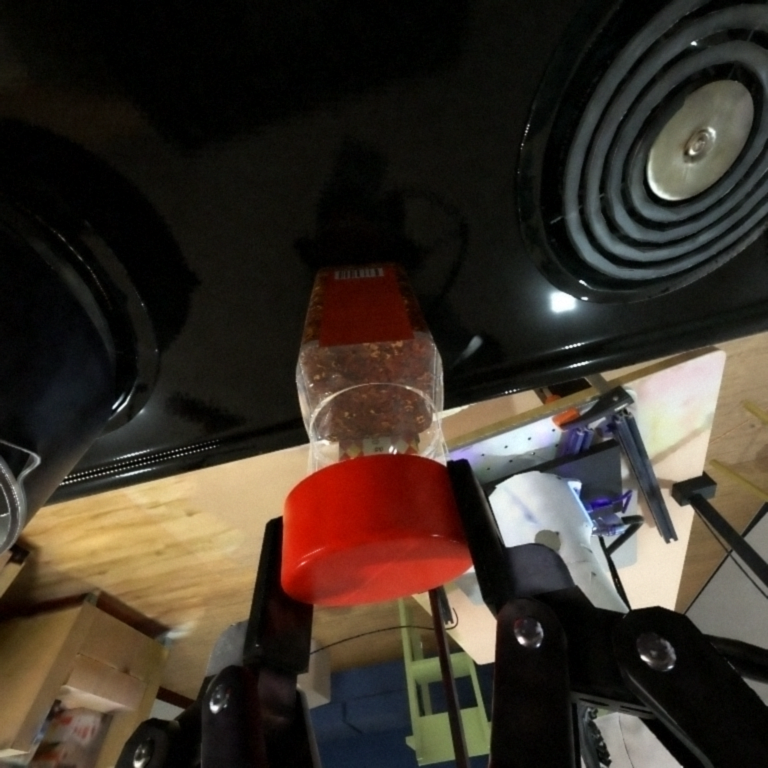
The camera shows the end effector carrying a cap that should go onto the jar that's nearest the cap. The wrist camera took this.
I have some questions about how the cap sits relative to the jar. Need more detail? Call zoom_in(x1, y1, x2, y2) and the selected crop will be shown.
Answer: zoom_in(200, 360, 480, 640)
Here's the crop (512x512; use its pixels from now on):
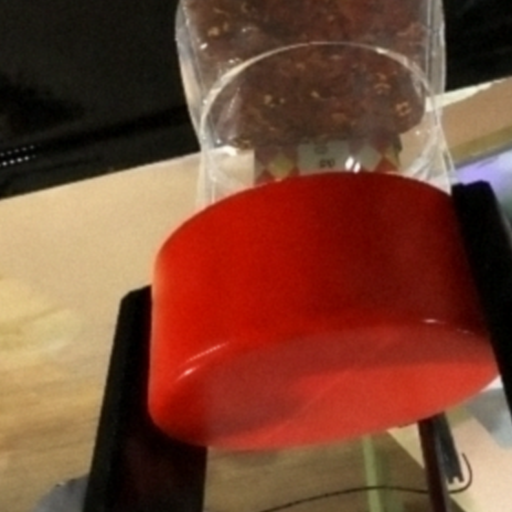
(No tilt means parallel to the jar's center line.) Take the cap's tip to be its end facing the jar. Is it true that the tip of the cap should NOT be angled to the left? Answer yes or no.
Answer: yes
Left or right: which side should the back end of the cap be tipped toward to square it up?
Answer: Left
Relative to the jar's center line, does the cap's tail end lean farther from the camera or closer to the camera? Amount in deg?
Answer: farther, 9°
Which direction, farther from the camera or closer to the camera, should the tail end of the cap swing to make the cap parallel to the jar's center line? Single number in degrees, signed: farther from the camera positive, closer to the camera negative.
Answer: -9
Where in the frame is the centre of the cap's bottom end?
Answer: [317, 261]
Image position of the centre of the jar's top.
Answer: [331, 221]
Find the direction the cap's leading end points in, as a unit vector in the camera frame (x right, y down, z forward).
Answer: [-0.15, -0.70, 0.70]
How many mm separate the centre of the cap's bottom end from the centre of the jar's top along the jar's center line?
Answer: 8.5 mm
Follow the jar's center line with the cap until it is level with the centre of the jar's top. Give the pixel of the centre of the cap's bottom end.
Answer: [314, 222]
